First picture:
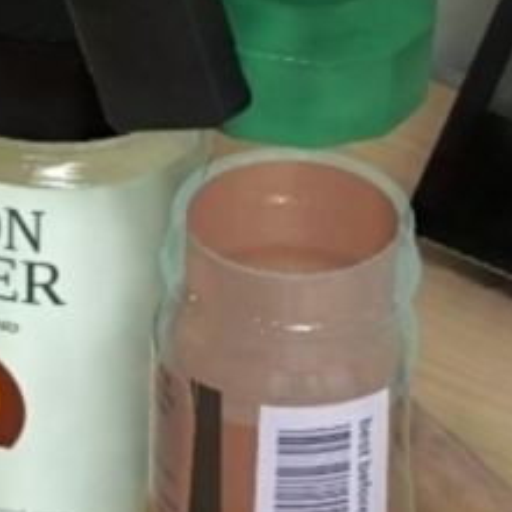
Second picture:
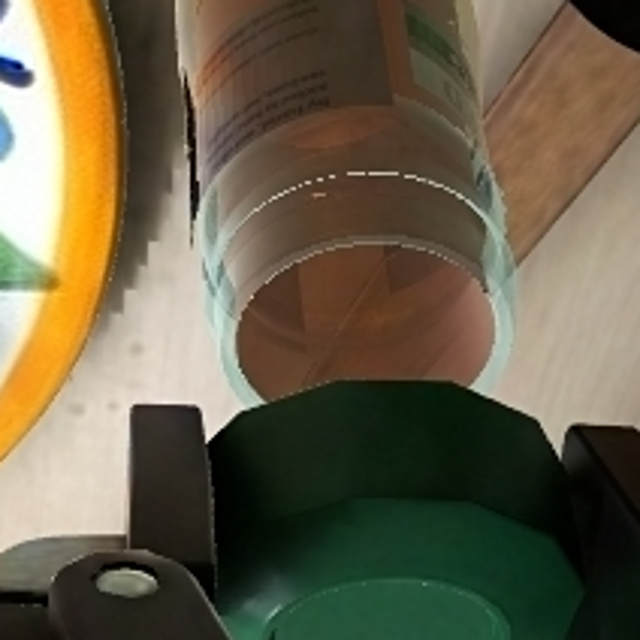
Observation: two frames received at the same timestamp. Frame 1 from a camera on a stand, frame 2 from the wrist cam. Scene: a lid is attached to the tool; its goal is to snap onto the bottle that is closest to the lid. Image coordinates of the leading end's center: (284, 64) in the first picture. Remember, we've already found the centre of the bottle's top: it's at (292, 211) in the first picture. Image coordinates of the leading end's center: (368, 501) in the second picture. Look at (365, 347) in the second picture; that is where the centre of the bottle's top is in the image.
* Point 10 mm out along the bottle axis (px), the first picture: (295, 152)
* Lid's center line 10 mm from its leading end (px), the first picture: (293, 4)
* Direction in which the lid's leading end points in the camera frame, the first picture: [-0.11, 0.82, 0.56]
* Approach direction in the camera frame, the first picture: [-0.03, 0.85, 0.53]
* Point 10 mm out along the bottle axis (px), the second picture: (373, 407)
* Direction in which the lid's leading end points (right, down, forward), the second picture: [0.02, -0.74, 0.67]
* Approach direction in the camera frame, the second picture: [0.03, -0.67, 0.74]
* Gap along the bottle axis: 2.52 cm
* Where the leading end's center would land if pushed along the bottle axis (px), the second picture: (349, 338)
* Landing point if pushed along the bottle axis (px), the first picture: (277, 215)
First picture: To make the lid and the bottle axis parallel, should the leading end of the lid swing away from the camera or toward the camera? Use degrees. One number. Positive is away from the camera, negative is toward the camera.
-2.4
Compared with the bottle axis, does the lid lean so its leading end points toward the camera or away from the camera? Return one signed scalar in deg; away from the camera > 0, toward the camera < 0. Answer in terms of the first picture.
+2.4
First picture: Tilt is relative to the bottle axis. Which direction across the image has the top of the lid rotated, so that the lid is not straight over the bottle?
Right
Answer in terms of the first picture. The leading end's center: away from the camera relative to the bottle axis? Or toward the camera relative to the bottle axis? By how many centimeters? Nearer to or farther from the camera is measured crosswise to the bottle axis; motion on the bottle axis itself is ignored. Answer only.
Toward, 0.11 cm
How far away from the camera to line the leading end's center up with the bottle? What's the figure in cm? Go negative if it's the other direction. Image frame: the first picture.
+0.11
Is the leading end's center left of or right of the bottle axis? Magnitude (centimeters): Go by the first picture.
Left, 0.21 cm
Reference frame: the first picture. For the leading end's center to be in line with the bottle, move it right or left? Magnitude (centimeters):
Right, 0.21 cm
